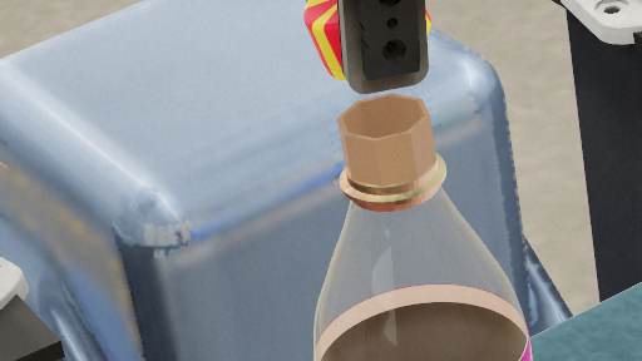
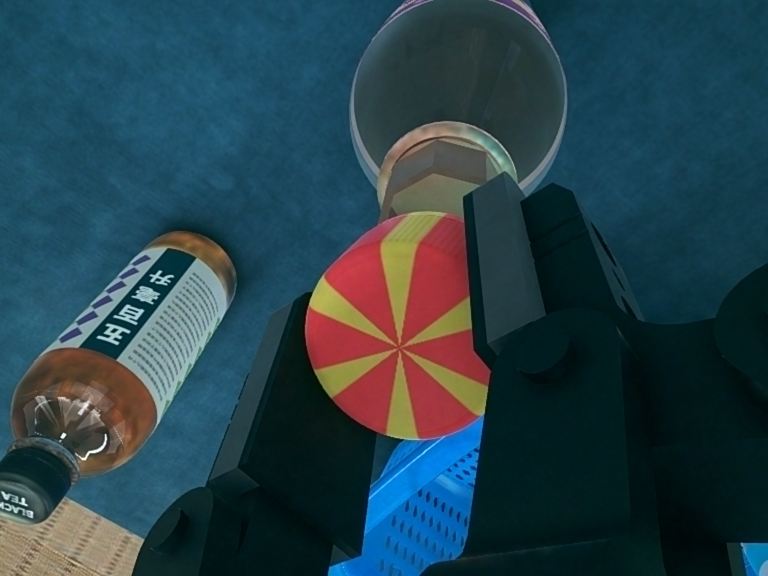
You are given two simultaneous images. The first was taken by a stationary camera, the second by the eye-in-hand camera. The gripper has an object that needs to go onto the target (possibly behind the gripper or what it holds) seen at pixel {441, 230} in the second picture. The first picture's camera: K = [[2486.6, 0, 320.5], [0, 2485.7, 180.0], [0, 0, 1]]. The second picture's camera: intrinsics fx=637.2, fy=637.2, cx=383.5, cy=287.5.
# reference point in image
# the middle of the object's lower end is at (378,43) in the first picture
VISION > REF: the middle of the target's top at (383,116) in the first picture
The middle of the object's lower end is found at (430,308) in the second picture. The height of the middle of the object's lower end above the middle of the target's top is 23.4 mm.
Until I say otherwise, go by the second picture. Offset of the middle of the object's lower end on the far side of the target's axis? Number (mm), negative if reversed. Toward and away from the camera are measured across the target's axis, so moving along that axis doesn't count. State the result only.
2.4
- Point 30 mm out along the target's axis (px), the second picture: (431,319)
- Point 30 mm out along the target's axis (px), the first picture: (367,21)
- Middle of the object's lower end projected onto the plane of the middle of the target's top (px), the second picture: (439,241)
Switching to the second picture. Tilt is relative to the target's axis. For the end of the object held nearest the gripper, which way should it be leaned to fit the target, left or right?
right
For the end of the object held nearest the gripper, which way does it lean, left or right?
left
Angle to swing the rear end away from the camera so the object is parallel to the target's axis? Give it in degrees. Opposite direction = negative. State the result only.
14
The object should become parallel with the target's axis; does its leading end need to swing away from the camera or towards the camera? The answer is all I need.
Towards
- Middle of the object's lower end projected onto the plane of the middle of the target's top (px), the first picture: (390,117)
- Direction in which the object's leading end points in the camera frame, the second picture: [0.30, -0.27, 0.91]
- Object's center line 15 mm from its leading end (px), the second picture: (405,340)
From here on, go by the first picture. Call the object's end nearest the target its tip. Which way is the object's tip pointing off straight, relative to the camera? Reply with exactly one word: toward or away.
away
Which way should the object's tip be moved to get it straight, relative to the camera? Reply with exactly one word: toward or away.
toward
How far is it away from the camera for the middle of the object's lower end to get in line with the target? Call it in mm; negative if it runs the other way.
1.4
